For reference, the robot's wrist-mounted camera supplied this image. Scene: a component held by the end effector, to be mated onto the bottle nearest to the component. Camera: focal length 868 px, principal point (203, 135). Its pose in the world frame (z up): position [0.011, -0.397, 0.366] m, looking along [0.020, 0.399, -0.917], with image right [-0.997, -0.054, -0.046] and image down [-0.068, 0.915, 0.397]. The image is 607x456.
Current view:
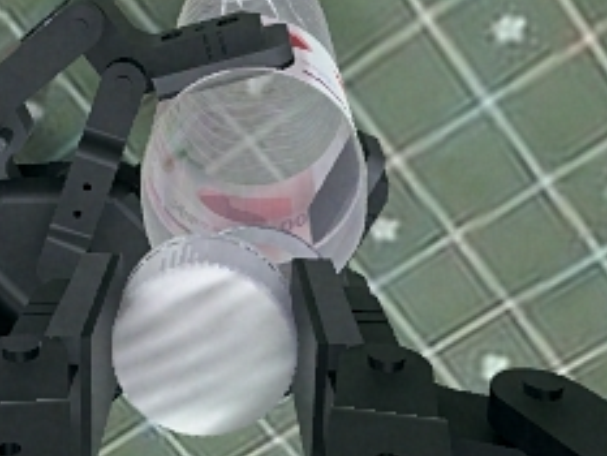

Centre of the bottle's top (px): (254, 297)
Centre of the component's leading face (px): (206, 314)
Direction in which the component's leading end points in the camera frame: [0.03, -0.20, 0.98]
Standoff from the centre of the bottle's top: 22.6 mm
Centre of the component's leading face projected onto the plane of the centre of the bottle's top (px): (211, 250)

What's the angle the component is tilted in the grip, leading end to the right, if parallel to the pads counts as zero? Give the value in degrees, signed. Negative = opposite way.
0

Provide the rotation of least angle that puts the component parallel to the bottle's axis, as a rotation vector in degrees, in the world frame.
[-12, 0, 0]

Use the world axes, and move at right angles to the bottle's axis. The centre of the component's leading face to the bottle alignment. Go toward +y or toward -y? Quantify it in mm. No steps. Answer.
10.7 mm +y

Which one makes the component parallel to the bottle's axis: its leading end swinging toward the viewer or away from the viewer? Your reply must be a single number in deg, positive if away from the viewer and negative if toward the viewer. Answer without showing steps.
-12

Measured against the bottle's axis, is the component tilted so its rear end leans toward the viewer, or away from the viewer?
Toward

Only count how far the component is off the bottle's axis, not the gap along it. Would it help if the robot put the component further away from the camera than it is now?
Yes

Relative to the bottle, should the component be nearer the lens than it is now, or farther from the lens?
Farther

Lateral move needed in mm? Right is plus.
9.3 mm

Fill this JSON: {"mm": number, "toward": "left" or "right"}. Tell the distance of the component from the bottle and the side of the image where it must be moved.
{"mm": 9.3, "toward": "right"}

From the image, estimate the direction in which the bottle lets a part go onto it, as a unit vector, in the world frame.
[0.00, 0.00, -1.00]

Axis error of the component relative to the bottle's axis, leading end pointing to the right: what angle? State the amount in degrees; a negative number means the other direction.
-1
